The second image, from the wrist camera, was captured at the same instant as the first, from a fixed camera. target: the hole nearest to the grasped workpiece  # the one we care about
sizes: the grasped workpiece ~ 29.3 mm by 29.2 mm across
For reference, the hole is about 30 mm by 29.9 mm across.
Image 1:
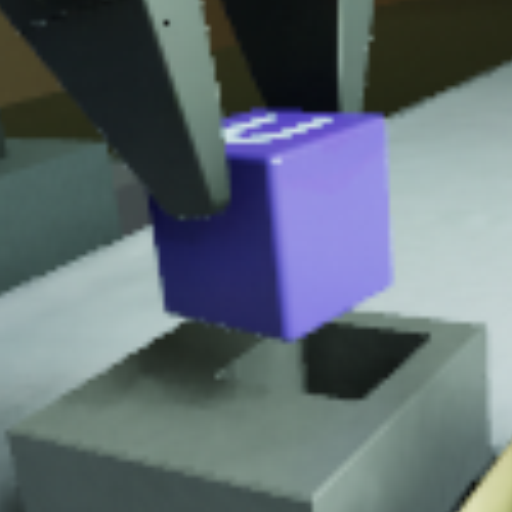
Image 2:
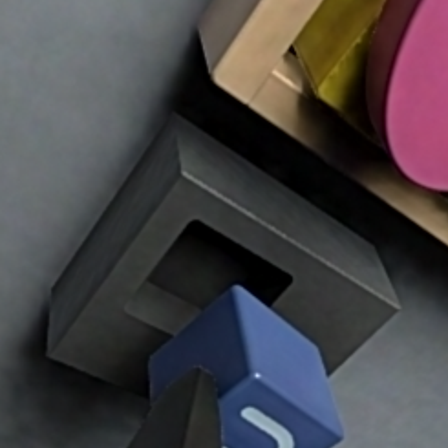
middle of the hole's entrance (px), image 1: (324, 355)
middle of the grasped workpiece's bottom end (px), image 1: (279, 300)
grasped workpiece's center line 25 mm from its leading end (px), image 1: (264, 156)
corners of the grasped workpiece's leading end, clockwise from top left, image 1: (160, 315), (270, 263), (398, 286), (290, 346)
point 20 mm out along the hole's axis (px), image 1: (315, 250)
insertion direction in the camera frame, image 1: [0.11, 0.91, 0.40]
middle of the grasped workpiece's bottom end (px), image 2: (233, 353)
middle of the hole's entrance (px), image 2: (208, 294)
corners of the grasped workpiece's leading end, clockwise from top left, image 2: (144, 359), (235, 279), (320, 347), (232, 415)
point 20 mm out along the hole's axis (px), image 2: (217, 349)
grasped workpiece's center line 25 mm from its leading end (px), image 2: (248, 431)
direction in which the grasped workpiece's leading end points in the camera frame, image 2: [-0.14, -0.71, 0.69]
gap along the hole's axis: 13.2 mm
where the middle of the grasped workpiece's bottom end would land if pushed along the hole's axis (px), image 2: (227, 317)
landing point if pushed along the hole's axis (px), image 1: (286, 370)

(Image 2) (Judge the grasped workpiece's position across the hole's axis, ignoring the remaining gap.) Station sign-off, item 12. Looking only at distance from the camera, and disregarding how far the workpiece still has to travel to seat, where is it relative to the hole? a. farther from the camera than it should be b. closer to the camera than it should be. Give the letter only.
a

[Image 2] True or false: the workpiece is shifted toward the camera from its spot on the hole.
False

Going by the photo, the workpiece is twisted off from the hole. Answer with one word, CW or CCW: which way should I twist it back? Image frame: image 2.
CCW

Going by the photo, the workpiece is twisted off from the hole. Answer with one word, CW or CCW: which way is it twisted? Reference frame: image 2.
CW

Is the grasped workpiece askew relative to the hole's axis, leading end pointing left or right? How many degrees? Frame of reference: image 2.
0 degrees

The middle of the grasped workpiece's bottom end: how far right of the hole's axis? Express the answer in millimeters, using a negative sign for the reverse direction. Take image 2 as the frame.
+3.4

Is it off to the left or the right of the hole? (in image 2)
right
